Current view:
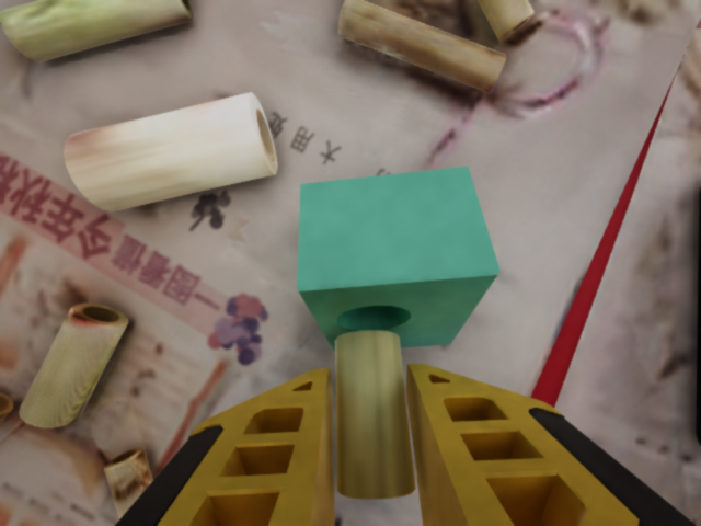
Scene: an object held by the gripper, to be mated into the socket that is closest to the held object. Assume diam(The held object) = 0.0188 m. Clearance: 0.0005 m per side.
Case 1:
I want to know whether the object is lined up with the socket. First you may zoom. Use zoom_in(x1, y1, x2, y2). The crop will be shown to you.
zoom_in(200, 226, 500, 526)
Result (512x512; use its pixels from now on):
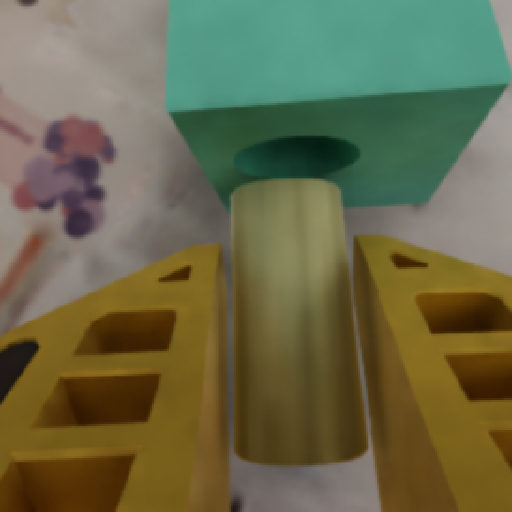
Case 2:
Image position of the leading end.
[285, 191]
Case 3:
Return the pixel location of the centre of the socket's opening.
[296, 159]
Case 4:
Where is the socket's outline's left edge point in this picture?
[232, 163]
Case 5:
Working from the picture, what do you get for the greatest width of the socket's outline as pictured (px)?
129
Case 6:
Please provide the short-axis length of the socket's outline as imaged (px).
42
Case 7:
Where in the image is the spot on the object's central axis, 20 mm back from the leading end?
[293, 318]
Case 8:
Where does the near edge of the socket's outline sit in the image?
[295, 136]
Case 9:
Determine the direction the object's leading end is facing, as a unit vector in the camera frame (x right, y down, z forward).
[-0.04, -0.89, 0.45]
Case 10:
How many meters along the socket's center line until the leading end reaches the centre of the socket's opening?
0.0018 m
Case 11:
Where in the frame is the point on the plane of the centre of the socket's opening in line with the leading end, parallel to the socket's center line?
[284, 180]
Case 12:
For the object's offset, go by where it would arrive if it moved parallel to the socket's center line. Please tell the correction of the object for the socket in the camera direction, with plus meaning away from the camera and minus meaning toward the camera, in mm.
-11.1 mm
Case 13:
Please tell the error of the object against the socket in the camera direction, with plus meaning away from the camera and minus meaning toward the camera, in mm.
+11.1 mm
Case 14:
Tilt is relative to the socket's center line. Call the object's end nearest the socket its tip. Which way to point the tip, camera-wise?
Away from the camera.
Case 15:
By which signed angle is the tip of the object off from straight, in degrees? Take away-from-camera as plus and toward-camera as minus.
-2°
